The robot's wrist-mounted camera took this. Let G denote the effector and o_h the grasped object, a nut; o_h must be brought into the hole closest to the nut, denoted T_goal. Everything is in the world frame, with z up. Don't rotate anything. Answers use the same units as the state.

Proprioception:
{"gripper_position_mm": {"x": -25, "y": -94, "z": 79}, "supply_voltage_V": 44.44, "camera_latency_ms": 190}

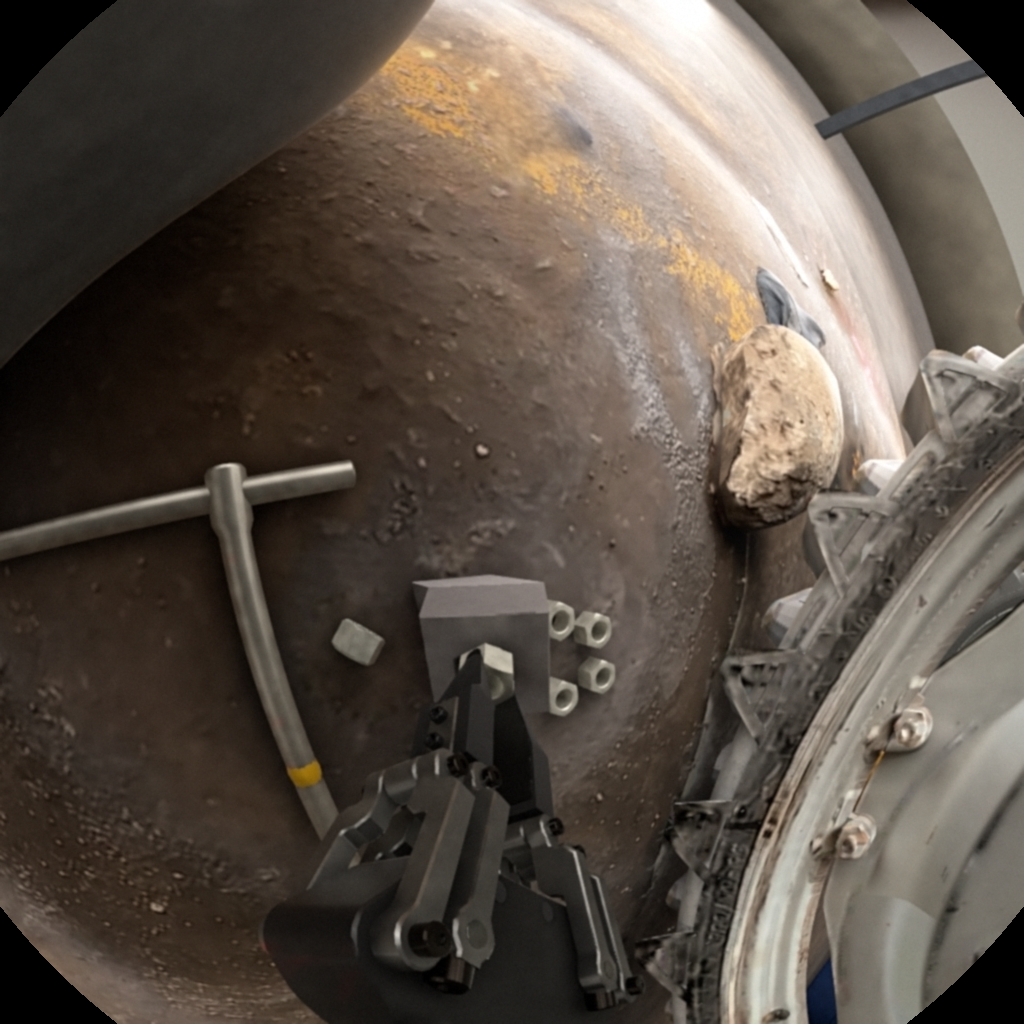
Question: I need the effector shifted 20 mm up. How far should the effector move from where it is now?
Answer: {"x": 0, "y": 0, "z": 20}
